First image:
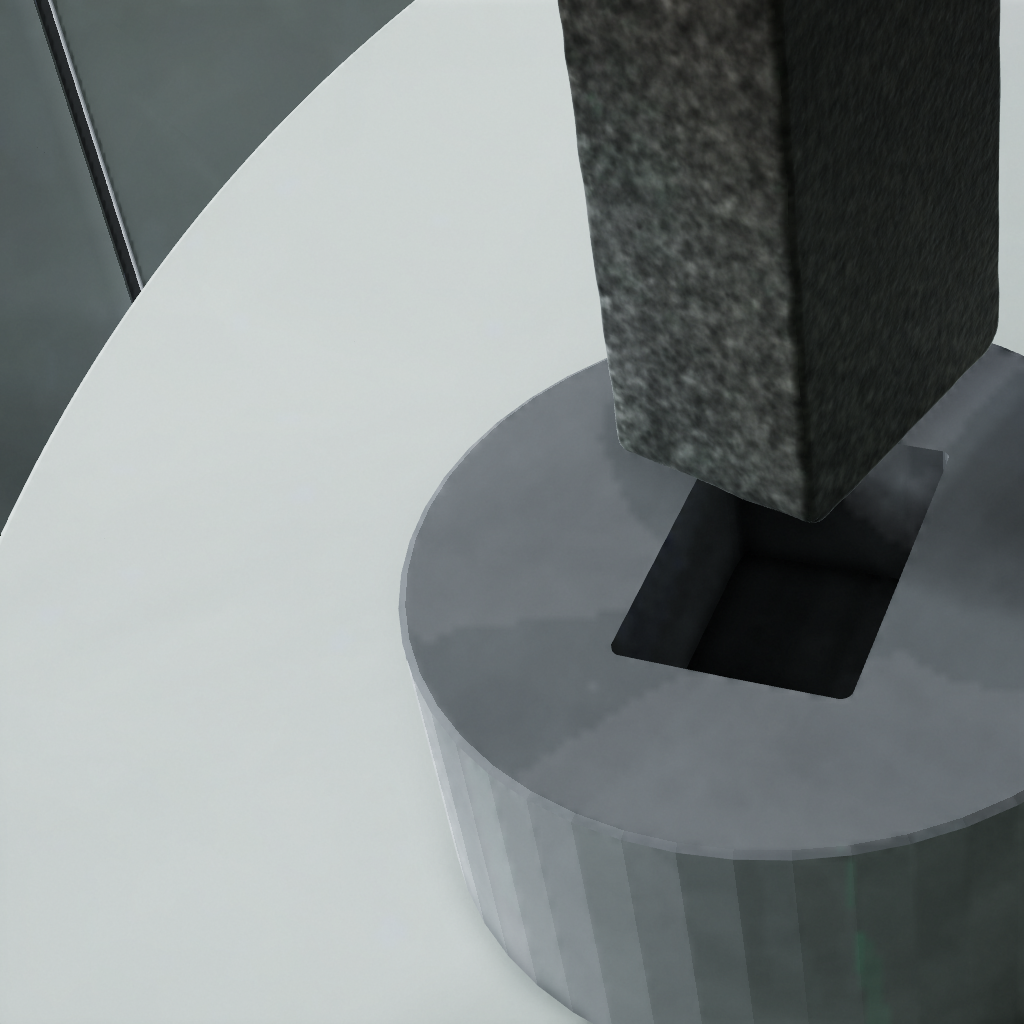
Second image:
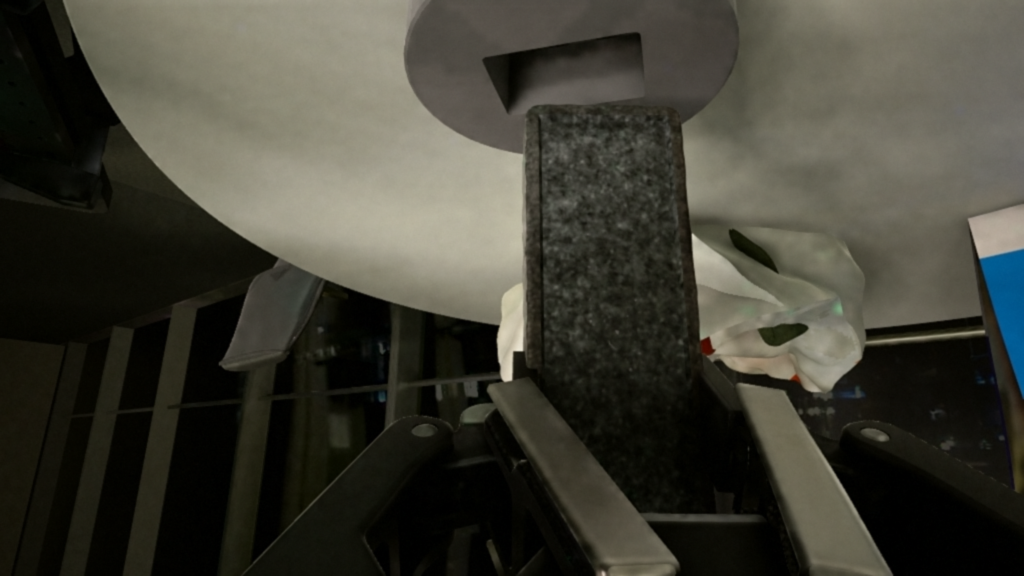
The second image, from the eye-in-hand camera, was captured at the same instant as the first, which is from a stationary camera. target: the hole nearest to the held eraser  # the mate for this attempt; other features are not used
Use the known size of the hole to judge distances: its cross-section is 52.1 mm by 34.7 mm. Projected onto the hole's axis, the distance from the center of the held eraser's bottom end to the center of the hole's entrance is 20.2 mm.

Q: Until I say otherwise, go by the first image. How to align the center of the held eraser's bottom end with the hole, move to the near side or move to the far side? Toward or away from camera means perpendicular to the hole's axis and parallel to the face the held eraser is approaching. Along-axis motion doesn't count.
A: Near side
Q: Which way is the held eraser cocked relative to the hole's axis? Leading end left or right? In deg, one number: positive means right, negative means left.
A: -1
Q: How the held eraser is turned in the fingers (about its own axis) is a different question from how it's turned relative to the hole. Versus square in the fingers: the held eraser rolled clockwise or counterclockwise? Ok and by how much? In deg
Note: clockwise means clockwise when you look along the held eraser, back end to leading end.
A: 0°
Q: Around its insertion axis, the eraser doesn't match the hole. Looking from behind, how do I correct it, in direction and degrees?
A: Counter-clockwise by 16°
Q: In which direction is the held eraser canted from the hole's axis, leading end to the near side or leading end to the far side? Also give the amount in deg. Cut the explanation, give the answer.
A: Near side, 1°
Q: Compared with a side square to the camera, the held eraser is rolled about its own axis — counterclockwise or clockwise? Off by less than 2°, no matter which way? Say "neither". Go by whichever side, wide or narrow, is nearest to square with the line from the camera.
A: Clockwise
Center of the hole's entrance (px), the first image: [784, 549]
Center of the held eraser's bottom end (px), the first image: [812, 402]
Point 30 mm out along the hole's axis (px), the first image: [769, 384]
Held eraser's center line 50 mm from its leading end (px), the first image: [792, 84]
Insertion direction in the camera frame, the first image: [0.15, 0.74, 0.65]
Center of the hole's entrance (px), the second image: [566, 78]
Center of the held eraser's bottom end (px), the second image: [595, 130]
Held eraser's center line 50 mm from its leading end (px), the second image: [601, 270]
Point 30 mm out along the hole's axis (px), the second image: [567, 155]
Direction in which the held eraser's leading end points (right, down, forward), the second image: [0.00, -0.96, 0.28]
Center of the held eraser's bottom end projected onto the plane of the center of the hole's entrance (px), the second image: [593, 78]
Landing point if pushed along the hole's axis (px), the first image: [820, 511]
